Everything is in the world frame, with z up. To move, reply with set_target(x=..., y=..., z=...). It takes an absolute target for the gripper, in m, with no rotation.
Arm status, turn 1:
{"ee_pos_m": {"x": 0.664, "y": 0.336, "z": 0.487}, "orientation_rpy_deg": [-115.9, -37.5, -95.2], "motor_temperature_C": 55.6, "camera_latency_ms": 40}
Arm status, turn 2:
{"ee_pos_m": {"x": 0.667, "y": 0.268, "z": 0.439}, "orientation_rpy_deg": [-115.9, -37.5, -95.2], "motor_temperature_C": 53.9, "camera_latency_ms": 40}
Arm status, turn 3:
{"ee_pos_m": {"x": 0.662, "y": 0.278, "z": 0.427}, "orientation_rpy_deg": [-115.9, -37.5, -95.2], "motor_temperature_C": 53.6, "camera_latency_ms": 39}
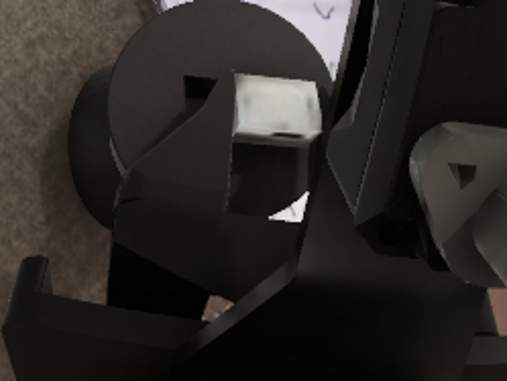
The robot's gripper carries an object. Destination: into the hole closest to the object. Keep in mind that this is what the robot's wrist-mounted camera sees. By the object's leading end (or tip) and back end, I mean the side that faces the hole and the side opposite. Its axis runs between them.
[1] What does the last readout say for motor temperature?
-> 53.6 C
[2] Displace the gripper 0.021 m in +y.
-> set_target(x=0.662, y=0.299, z=0.427)
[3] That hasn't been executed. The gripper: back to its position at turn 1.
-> set_target(x=0.664, y=0.336, z=0.487)
